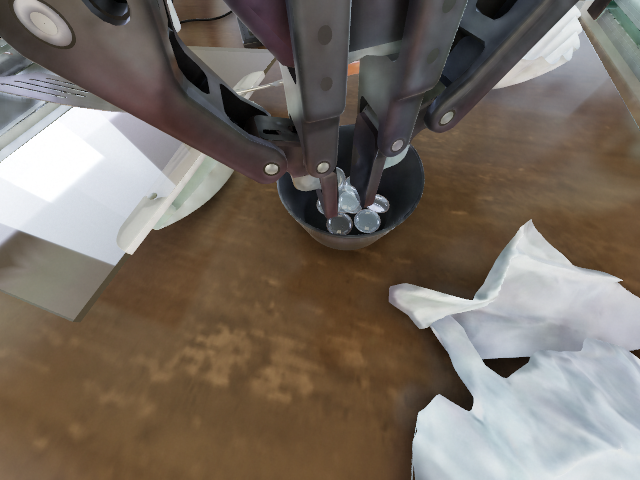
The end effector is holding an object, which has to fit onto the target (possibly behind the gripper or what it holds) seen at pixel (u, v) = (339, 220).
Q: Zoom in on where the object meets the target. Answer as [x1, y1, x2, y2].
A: [300, 160, 400, 260]
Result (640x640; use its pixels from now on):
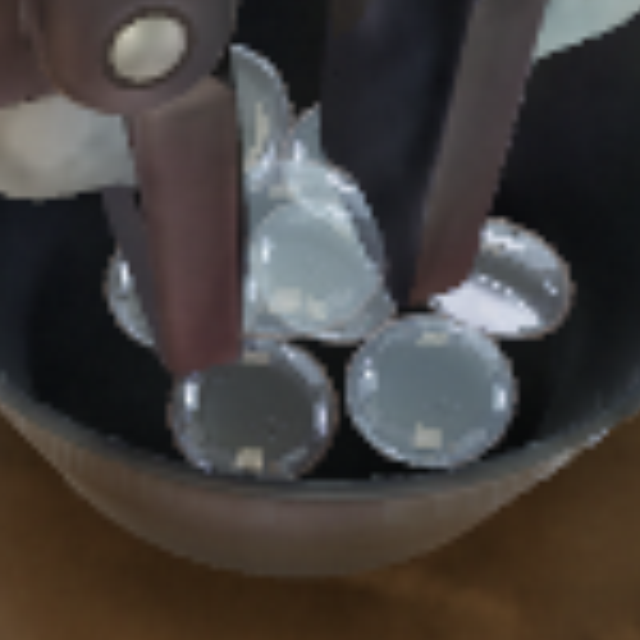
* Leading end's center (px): (285, 271)
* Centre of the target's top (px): (254, 384)
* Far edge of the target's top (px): (258, 340)
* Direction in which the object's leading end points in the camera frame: [0.10, 0.50, 0.86]
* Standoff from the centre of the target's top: 23 mm
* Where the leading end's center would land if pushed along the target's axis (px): (273, 394)
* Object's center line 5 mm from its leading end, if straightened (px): (288, 238)
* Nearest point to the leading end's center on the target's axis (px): (263, 260)

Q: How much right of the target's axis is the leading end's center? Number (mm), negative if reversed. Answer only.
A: 2

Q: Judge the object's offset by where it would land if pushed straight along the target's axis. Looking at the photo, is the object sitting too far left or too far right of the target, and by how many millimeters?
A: Too far right, 2 mm

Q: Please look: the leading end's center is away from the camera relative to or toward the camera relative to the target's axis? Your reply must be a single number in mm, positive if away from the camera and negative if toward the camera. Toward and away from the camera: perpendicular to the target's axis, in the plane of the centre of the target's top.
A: -1
